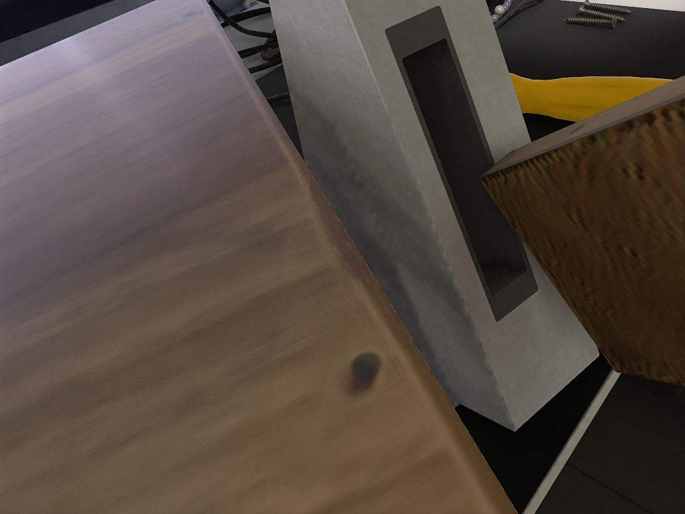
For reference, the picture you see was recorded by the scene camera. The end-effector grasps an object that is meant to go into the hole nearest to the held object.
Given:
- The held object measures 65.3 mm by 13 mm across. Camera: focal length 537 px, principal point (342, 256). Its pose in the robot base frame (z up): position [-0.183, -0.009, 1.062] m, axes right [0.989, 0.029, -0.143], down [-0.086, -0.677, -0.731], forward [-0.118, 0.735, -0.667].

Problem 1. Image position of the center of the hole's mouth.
(469, 174)

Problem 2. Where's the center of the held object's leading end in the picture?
(564, 263)

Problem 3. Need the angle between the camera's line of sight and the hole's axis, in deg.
40.5 deg

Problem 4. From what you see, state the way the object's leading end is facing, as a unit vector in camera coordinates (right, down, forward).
[-0.25, 0.05, 0.97]

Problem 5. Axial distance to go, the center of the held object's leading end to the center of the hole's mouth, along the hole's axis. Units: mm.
10 mm

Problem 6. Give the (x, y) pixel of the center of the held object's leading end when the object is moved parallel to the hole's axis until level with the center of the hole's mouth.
(534, 259)

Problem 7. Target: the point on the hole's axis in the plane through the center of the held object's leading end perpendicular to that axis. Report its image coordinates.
(498, 172)

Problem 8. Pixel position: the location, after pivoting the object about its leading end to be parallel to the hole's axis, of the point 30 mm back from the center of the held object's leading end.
(677, 277)

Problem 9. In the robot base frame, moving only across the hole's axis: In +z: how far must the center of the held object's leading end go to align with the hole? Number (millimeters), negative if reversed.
+28

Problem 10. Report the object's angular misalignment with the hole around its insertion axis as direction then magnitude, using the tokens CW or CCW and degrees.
CCW 8.3

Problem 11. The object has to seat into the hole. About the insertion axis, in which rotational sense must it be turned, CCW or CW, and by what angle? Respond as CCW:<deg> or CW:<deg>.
CW:8.3

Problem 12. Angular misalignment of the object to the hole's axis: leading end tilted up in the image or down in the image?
down

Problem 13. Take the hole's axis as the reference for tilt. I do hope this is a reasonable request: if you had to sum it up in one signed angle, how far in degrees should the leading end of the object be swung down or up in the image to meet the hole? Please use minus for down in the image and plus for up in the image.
+8.1°

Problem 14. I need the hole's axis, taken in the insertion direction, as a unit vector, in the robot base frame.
[-0.55, 0.70, -0.46]

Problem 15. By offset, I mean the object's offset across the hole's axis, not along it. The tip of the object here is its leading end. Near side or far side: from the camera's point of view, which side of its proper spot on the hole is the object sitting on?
Far side

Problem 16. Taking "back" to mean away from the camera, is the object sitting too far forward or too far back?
too far back

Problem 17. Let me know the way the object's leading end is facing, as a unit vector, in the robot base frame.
[-0.37, 0.67, -0.65]

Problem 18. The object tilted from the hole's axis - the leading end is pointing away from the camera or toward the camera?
away

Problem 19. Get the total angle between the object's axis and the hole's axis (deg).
15.2 deg
